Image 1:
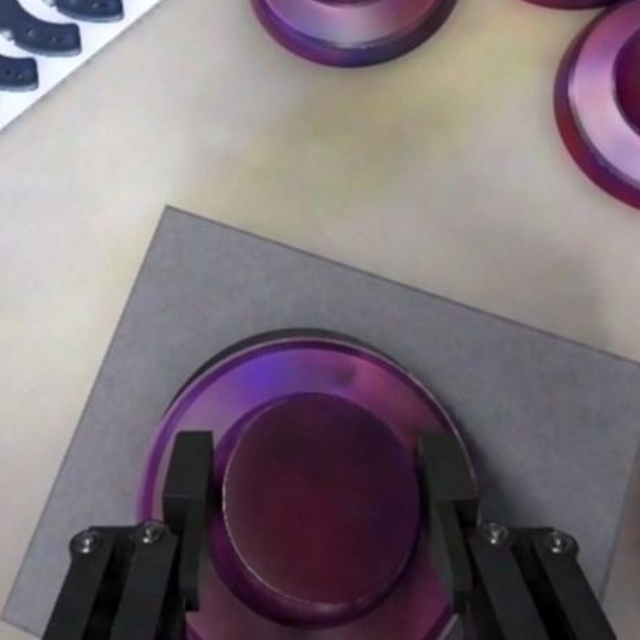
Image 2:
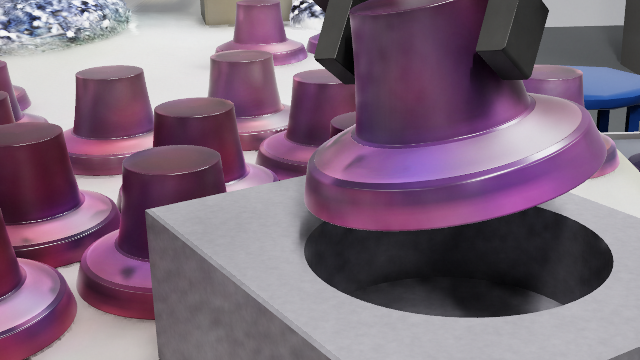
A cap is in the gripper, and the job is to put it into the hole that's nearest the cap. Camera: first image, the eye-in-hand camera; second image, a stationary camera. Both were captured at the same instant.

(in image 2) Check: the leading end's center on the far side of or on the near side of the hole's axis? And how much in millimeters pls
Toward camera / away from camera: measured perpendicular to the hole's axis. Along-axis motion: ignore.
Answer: 5.3 mm to the far side
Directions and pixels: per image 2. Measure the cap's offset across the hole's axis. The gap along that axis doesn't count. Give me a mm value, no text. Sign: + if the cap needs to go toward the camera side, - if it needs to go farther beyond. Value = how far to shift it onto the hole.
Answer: 5.3
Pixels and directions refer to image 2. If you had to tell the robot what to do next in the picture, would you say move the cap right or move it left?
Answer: I'd say move it right.
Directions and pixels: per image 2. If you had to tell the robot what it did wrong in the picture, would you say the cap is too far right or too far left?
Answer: I'd say it's too far left.
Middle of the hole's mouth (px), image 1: (299, 487)
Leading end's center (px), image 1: (308, 508)
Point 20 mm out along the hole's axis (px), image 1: (290, 490)
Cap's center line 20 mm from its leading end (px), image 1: (312, 503)
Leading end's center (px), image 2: (450, 169)
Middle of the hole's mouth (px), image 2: (455, 246)
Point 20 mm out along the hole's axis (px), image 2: (457, 175)
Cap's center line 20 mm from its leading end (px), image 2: (437, 97)
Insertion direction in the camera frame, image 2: [0.02, 0.95, 0.32]
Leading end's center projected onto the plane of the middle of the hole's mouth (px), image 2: (448, 238)
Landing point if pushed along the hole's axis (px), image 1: (316, 503)
